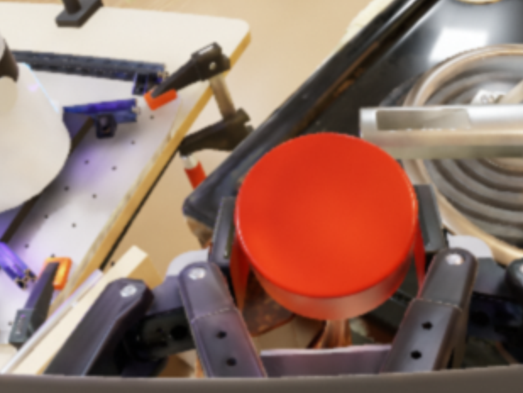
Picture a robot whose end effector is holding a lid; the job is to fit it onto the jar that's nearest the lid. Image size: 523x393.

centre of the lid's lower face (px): [330, 243]
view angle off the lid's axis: 20 deg
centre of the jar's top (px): [248, 277]
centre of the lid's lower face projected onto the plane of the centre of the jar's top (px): [334, 264]
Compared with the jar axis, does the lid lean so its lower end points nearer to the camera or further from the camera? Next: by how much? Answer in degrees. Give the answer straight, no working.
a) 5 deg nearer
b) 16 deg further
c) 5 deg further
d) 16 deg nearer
b
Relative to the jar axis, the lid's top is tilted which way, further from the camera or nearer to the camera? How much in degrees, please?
16 deg nearer
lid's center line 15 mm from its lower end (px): [328, 226]
